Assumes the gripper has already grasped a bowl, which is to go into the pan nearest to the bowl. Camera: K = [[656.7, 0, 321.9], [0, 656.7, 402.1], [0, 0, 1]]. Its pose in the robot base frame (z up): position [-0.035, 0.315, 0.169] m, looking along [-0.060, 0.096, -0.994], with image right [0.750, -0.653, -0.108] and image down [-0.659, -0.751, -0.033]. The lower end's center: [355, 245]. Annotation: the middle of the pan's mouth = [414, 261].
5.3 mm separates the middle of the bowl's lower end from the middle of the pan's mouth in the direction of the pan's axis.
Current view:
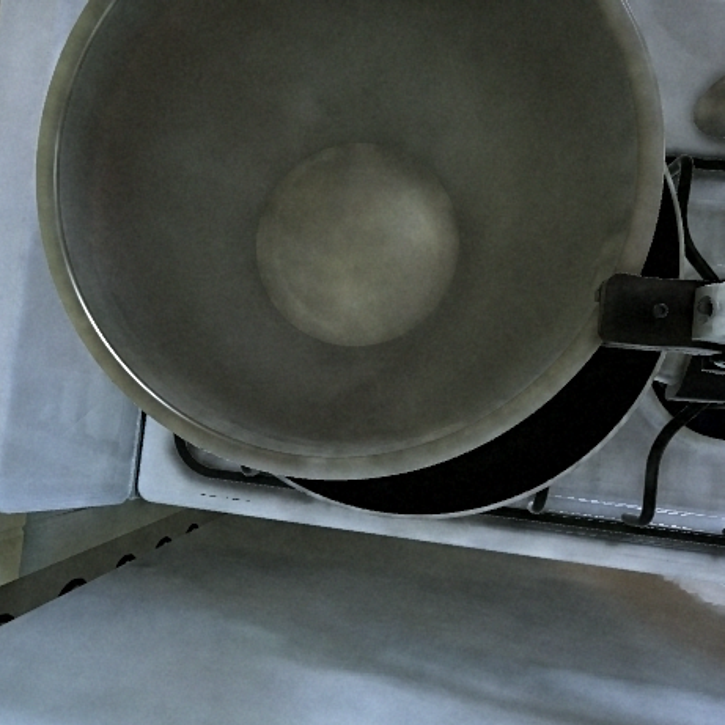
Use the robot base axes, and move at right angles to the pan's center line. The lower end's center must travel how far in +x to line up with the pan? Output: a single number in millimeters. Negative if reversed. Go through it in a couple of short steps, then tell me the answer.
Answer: Move right ≈ 29.9 mm, along [0.75, -0.66, 0.00]
Move down in the image ≈ 7.7 mm, along [-0.66, -0.75, 0.00]
x: 29.9 × 0.75 + 7.7 × -0.66 = 17.3 mm
Answer: 17.3
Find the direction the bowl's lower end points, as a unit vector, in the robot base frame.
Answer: [0.03, 0.01, -1.00]
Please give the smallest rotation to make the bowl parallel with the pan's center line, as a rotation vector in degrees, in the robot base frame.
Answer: [-1, 2, 0]
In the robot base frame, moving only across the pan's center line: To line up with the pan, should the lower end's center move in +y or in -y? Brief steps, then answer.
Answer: Move right ≈ 29.9 mm, along [0.75, -0.66, 0.00]
Move down in the image ≈ 7.7 mm, along [-0.66, -0.75, 0.00]
y: 29.9 × -0.66 + 7.7 × -0.75 = -25.5 mm
Answer: -y
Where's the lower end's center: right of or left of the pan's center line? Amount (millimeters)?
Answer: Left, 29.9 mm
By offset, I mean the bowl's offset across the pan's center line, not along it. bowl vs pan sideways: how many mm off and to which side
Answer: 29.9 mm, left
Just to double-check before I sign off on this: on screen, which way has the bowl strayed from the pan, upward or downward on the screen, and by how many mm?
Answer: Upward, 7.7 mm
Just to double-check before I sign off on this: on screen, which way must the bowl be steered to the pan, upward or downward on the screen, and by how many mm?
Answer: Downward, 7.7 mm
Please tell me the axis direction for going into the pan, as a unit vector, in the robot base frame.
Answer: [0.00, 0.00, -1.00]
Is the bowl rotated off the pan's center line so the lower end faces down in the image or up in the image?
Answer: Up
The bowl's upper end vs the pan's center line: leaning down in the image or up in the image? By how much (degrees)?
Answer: Down, 2°
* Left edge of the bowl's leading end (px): [252, 248]
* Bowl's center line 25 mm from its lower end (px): [351, 232]
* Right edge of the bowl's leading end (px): [463, 241]
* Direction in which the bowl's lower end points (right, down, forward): [0.12, 0.01, 0.99]
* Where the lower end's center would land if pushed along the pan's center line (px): [356, 248]
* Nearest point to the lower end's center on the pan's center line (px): [414, 258]
